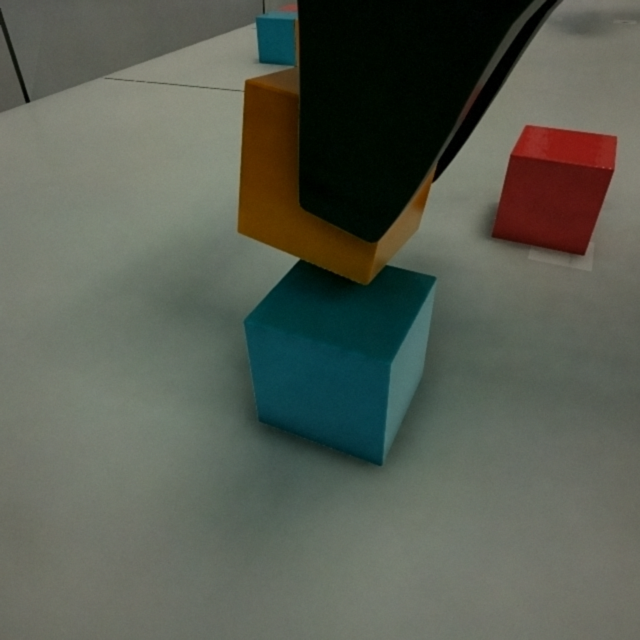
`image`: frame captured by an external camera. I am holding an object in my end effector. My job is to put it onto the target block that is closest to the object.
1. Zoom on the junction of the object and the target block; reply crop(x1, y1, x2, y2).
crop(170, 140, 470, 440)
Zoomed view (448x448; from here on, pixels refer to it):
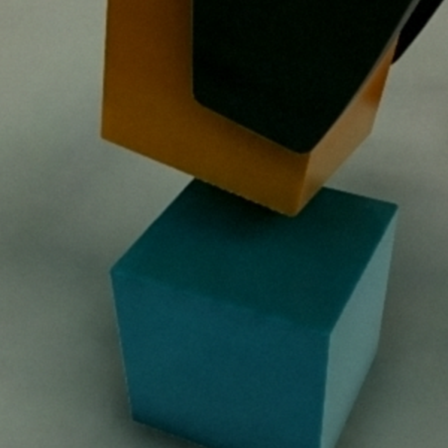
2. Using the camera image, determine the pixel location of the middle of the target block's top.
x=261, y=233
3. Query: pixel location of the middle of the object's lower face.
x=242, y=136
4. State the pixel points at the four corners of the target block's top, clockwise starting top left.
x=209, y=157, x=401, y=200, x=330, y=335, x=105, y=268
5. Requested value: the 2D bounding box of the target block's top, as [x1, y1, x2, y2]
[105, 157, 401, 335]
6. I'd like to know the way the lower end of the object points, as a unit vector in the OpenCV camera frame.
[-0.14, 0.78, 0.60]
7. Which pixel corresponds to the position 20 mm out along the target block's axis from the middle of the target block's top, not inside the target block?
x=262, y=134
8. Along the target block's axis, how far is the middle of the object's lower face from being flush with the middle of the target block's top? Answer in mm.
8.4 mm
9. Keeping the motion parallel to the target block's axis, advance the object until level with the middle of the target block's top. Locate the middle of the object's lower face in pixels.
x=242, y=173
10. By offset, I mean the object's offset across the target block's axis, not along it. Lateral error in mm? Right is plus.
-3.6 mm
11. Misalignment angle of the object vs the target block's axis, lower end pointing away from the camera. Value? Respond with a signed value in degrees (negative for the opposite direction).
-1
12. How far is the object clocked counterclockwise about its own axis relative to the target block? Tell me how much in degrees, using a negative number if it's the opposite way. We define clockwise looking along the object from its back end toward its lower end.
-3
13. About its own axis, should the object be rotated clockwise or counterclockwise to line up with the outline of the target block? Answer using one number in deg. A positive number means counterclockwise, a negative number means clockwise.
3
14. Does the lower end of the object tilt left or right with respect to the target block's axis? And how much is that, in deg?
left, 9 degrees
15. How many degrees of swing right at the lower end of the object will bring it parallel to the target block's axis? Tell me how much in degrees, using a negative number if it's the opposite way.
9
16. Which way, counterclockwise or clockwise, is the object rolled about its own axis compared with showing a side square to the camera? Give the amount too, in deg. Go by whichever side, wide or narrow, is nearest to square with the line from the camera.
clockwise, 22 degrees
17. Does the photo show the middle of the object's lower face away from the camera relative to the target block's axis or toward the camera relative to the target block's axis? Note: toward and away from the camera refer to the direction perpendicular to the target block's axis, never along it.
away
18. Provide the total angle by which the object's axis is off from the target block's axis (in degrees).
9 degrees
